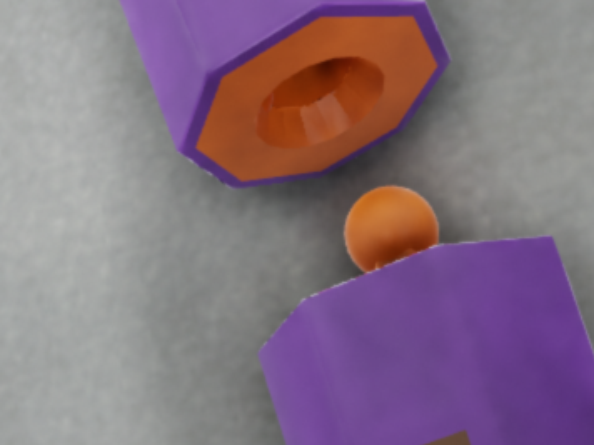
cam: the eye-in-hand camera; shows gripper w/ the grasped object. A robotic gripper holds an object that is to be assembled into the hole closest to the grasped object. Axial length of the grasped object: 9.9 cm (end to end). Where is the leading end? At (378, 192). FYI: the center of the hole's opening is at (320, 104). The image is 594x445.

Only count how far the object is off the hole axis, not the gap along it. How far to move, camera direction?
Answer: 1 mm away from the camera.
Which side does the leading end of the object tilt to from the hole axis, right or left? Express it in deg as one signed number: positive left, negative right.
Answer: -8
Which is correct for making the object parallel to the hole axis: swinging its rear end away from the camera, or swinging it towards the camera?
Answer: Away
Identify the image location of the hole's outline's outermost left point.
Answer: (260, 134)
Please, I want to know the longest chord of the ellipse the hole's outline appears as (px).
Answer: 135
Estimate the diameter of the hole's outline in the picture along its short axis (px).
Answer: 70
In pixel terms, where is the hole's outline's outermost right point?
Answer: (380, 73)
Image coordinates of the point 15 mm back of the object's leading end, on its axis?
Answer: (416, 308)
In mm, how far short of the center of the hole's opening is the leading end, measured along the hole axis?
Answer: 15 mm
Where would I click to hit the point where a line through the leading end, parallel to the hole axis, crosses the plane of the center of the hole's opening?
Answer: (328, 93)
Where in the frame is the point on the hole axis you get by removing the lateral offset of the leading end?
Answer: (369, 202)
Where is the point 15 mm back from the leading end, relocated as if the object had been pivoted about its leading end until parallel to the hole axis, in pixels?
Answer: (433, 302)
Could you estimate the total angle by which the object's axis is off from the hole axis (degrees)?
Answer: 8
